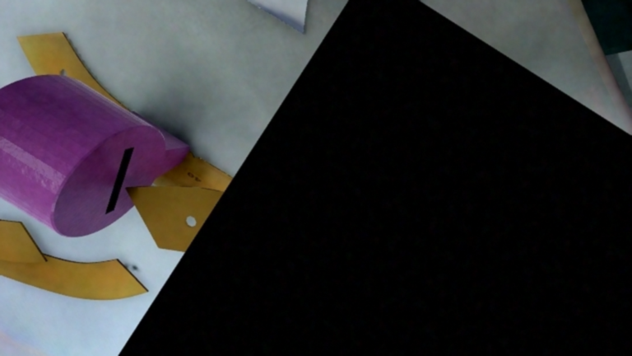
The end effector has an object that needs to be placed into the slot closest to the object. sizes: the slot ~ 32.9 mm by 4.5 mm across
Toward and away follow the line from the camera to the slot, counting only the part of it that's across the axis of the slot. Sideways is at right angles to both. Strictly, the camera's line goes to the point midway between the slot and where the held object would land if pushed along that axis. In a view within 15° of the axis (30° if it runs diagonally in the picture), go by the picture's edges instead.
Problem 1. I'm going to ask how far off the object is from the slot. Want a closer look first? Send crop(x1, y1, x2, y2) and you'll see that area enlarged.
crop(60, 120, 200, 260)
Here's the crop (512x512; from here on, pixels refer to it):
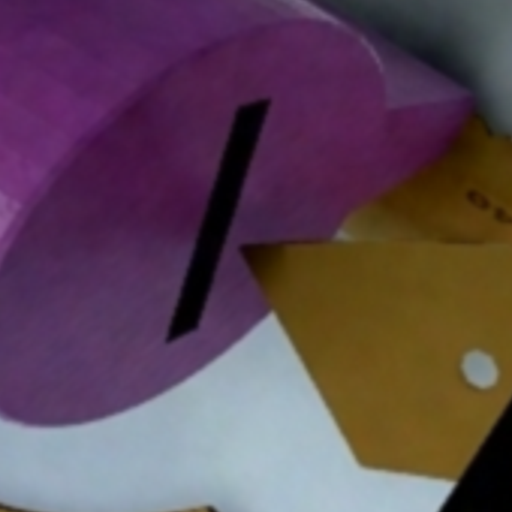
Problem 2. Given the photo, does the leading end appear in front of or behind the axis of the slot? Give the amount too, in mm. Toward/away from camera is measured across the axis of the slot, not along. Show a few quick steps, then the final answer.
Leading end at [241, 245], slot at [216, 225]
Gap along the axis ≈ 1.7 mm
Pushed straight in, it lands at [229, 237]
Its miss has a component of 17.9 px away from the viewer
Scale that way ≈ 4.62 px/mm
Offset = 17.9 / 4.62 = 3.9 mm
Final answer: behind, 3.9 mm
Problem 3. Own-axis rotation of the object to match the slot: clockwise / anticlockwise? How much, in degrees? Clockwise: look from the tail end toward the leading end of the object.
anticlockwise, 8 degrees
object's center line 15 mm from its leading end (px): [353, 316]
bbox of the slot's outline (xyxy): [164, 97, 271, 345]
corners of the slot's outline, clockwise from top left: [238, 106], [271, 97], [197, 328], [164, 345]
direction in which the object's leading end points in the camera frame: [-0.84, -0.54, -0.01]
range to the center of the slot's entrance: 14.2 cm
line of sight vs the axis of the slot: 62 degrees
